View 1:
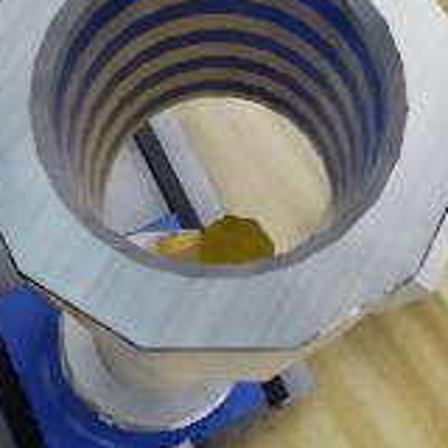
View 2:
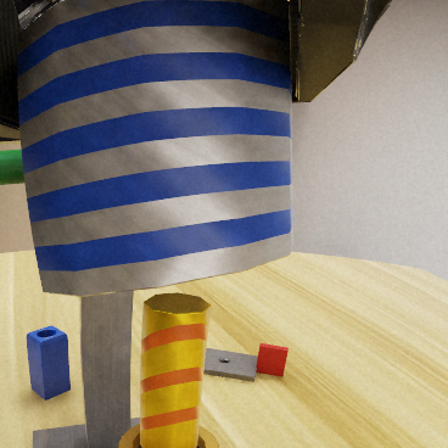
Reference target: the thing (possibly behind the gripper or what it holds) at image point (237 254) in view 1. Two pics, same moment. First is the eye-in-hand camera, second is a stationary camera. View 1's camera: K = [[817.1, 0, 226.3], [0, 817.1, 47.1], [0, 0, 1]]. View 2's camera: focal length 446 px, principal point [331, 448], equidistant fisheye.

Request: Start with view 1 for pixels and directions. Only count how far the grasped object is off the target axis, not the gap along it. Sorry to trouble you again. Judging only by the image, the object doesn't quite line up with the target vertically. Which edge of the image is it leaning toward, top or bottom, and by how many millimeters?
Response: Top, 5 mm

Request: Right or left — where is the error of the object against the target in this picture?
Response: Left

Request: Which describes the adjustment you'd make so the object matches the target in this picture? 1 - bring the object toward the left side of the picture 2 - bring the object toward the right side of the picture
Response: 2

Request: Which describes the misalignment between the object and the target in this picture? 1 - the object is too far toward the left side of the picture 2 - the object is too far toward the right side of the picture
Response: 1

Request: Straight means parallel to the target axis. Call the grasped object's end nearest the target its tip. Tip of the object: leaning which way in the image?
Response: Right
